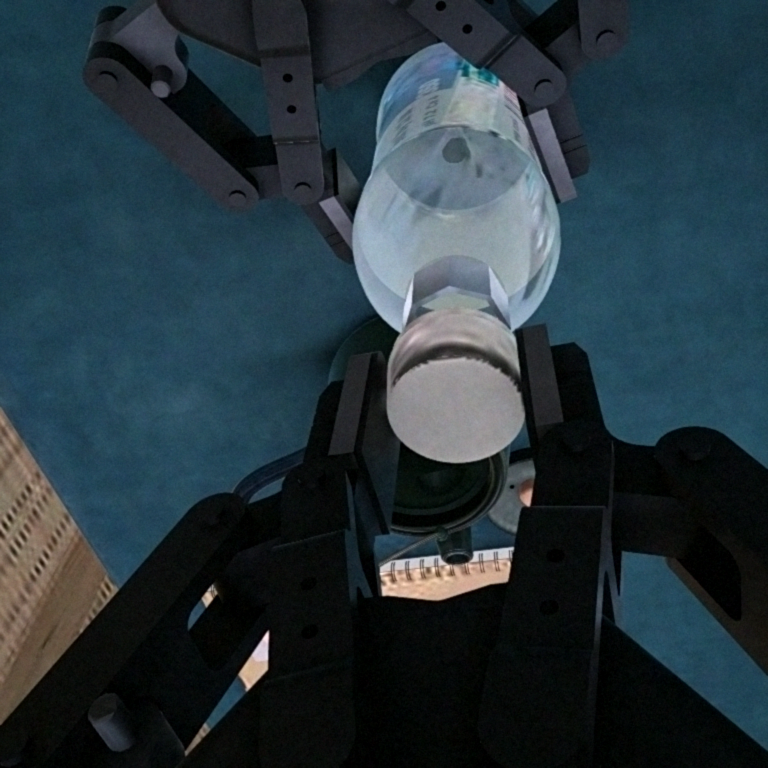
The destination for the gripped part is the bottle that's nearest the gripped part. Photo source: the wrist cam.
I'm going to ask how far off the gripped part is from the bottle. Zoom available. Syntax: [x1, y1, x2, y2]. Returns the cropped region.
[350, 290, 530, 470]
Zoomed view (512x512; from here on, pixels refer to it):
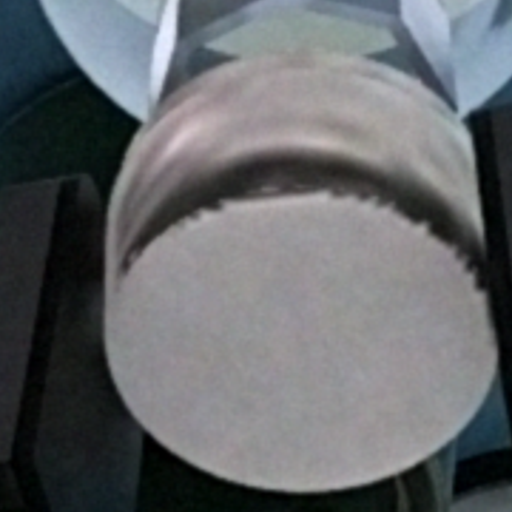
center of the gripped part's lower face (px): (301, 204)
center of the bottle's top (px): (300, 126)
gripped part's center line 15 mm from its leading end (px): (302, 317)
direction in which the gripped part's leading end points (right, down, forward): [0.06, -0.59, 0.80]
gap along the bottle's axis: 5.8 mm
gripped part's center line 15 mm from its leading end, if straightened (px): (301, 314)
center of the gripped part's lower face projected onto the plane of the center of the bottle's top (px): (301, 165)

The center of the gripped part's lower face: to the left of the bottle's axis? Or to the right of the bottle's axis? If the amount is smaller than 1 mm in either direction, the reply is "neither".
neither

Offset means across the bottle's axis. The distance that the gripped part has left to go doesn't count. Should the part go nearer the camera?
Yes

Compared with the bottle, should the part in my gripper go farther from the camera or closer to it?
It should go closer to the camera.
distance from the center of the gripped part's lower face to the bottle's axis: 3.9 mm
